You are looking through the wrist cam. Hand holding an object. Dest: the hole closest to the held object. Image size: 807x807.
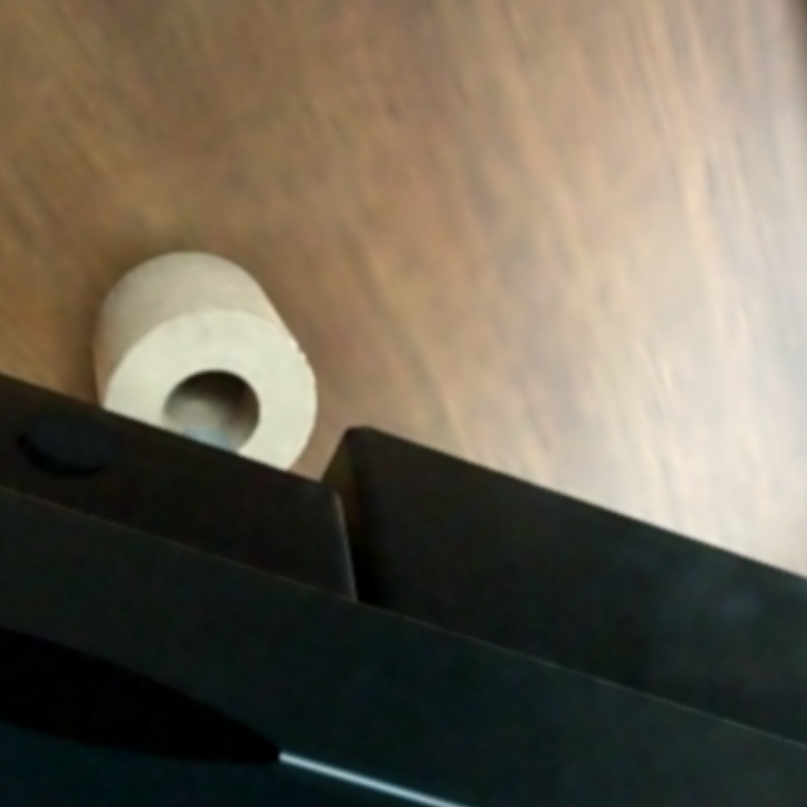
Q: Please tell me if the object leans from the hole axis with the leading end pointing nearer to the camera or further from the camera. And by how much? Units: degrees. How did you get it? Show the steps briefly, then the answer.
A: If it were straight, the object would be seen about 30° from end-on
It's seen about 34° from end-on
Its back end leans 34 - 30 = 4° further from the camera, so its leading end points nearer to the camera
So: Nearer, 4 deg
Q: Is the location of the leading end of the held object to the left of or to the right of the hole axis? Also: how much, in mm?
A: Left, 4.4 mm
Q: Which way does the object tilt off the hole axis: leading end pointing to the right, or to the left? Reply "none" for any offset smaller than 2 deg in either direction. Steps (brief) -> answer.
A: Leading end at [196, 458]
10 mm back along its center line: [212, 492]
If it were straight, that would be at [206, 490]
The difference has a component of 5.6 px to the right
At about 6.53 px/mm, that's 5.6 / 6.53 = 0.9 mm
Its back end leans asin(0.9 / 10) = 5° that way, so its leading end points to the left
So: Left
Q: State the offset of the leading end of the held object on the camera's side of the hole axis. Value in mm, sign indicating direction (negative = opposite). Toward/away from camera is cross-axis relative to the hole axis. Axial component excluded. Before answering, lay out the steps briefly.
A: Leading end at [196, 458], hole at [211, 415]
Gap along the axis ≈ 0.9 mm
Pushed straight in, it lands at [195, 456]
Its miss has a component of 33.4 px further from the camera
Scale that way ≈ 5.41 px/mm
Offset = 33.4 / 5.41 = 6.2 mm
So: -6.2
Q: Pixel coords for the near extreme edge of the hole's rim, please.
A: [197, 371]
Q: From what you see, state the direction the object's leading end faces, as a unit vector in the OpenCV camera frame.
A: [-0.23, -0.53, 0.81]
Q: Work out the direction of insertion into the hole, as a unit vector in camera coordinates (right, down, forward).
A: [-0.13, -0.51, 0.85]
